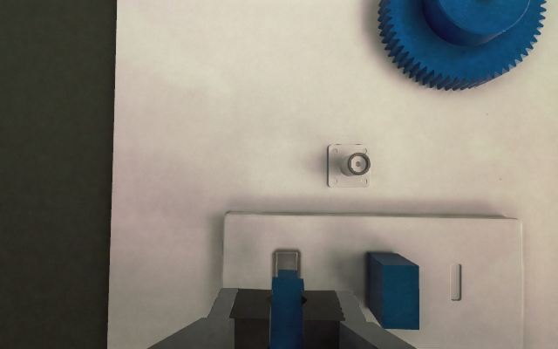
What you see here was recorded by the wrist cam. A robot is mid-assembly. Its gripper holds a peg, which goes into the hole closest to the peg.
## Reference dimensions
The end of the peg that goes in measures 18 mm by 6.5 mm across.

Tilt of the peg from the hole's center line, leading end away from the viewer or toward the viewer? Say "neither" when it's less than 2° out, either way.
toward

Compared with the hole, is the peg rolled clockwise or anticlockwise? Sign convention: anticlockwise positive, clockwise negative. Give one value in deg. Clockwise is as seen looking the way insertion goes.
0
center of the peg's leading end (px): (287, 295)
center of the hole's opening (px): (286, 278)
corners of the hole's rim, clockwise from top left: (276, 251), (298, 252), (297, 304), (275, 304)
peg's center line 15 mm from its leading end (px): (287, 322)
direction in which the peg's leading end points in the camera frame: [0.03, -0.10, 0.99]
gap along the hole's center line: 16.7 mm
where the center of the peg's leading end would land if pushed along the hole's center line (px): (287, 278)
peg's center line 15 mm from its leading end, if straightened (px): (288, 316)
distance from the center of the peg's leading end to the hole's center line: 0.1 mm
